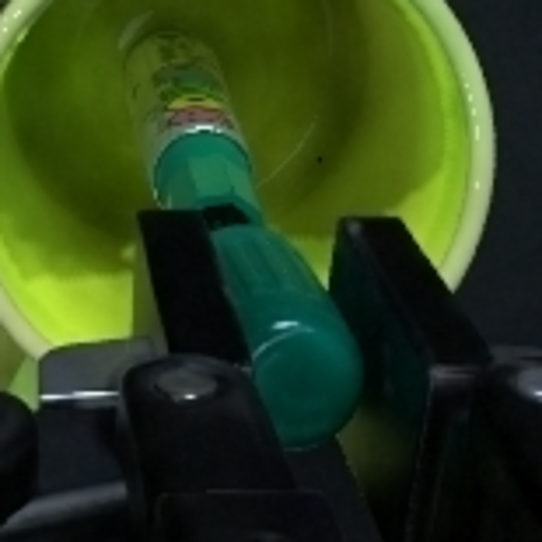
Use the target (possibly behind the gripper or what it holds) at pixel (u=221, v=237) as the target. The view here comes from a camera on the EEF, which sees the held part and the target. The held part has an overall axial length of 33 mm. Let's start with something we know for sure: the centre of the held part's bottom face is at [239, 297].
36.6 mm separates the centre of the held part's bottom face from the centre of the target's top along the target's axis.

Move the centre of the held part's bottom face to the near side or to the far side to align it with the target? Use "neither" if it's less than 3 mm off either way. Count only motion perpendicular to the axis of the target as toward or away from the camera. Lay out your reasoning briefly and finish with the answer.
Leading end at [239, 297], target at [221, 237]
Gap along the axis ≈ 36.6 mm
Pushed straight on, it lands at [211, 208]
Its miss has a component of 30.8 px to the near side
Scale that way ≈ 6.83 px/mm
Offset = 30.8 / 6.83 = 4.5 mm
So: far side
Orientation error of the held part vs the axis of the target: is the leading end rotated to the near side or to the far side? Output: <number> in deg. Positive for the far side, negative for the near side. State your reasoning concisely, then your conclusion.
Leading end at [239, 297]
30 mm back along its center line: [287, 379]
If it were straight, that would be at [272, 400]
The difference has a component of 16.1 px to the near side
At about 9.39 px/mm, that's 16.1 / 9.39 = 1.7 mm
Its tail end leans asin(1.7 / 30) = 3° that way, so its leading end points to the far side
So: 3
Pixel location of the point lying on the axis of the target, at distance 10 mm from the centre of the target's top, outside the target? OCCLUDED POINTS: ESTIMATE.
[228, 259]
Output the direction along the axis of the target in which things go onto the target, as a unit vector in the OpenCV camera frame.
[0.02, -0.30, 0.95]
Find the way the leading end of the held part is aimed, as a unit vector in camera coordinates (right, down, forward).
[-0.03, -0.22, 0.97]
